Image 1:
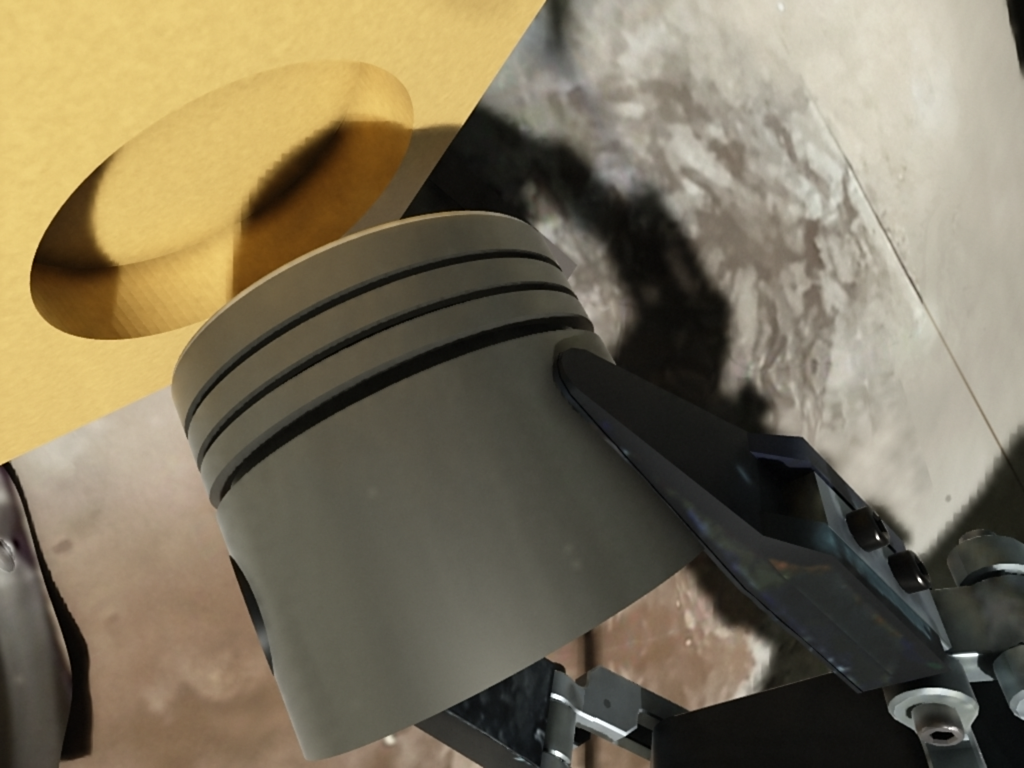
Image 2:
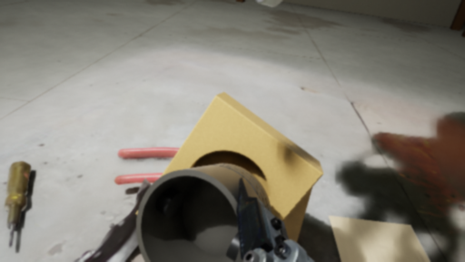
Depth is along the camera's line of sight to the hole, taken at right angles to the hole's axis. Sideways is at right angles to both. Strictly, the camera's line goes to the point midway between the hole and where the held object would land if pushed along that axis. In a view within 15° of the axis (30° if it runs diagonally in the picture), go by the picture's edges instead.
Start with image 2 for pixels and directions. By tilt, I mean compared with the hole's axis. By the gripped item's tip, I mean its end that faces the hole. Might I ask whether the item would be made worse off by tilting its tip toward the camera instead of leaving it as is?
No
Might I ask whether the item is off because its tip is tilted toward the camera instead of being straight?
No
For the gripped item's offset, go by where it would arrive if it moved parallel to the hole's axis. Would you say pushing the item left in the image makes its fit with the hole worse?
No
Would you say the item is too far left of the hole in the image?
No
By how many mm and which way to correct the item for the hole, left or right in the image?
5 mm left
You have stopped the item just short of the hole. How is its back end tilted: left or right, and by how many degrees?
Left, 15°
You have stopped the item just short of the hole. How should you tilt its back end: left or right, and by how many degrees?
Right, 15°
